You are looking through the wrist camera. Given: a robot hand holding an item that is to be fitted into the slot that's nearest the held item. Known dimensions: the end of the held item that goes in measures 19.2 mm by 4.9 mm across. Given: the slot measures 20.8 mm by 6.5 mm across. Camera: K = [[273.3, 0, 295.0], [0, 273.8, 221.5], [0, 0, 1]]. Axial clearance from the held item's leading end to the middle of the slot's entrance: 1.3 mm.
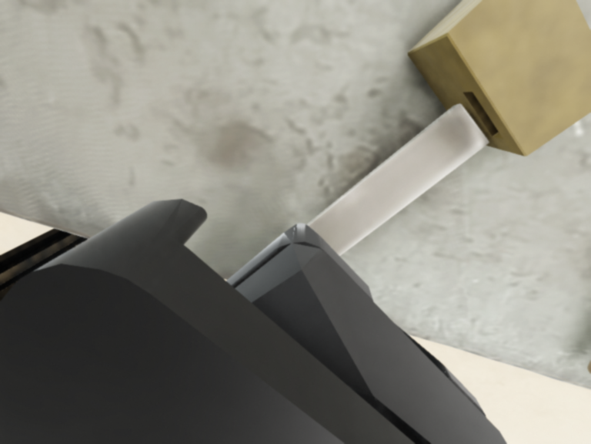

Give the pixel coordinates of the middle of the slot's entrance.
[483, 115]

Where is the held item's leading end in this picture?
[472, 122]

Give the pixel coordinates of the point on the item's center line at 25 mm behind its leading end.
[416, 167]

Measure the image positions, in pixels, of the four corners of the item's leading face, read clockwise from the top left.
[455, 103], [461, 102], [490, 142], [484, 142]

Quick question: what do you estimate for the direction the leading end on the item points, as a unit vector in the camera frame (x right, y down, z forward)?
[0.73, -0.62, -0.28]

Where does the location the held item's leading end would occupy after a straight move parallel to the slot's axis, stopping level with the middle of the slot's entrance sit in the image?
[476, 120]

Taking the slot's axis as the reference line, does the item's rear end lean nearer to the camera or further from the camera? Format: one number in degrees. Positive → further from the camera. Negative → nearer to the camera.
-3

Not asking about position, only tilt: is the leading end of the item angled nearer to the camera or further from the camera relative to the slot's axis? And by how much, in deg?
3° further

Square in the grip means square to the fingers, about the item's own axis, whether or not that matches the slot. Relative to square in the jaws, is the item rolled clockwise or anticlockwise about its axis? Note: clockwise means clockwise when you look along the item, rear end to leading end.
Anticlockwise

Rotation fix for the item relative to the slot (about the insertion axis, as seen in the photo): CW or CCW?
CW

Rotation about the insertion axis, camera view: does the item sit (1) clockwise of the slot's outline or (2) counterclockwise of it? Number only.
2

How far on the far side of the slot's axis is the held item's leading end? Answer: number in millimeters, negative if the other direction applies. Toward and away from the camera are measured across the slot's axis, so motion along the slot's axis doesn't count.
8.0

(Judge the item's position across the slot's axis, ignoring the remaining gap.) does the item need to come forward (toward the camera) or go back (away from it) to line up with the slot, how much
forward, 8.0 mm
